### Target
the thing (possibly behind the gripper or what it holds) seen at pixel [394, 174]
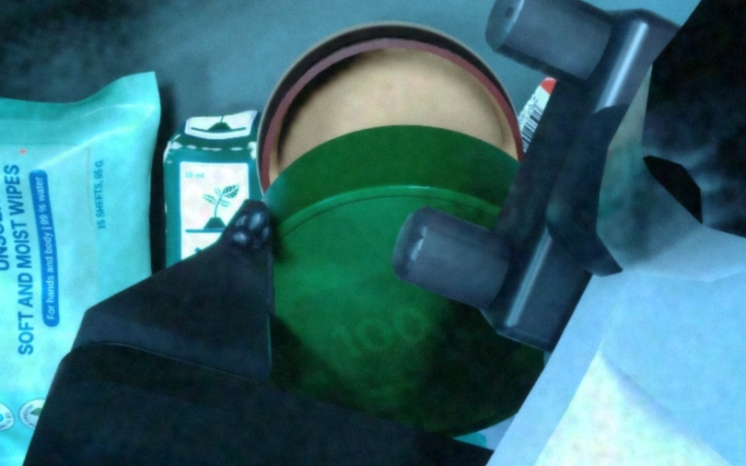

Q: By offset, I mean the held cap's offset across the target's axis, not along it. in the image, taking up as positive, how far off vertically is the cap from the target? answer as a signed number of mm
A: -16.7 mm

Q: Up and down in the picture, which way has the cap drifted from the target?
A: Down

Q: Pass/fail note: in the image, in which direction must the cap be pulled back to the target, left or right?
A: Left

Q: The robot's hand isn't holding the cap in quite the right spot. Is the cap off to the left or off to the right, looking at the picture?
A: It's off to the right.

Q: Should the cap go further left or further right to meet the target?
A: left

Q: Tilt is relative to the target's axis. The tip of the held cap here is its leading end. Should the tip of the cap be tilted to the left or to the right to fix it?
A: The tip should be tilted to the left.

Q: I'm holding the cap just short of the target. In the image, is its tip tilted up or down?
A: Up

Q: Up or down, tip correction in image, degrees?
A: Down 22°
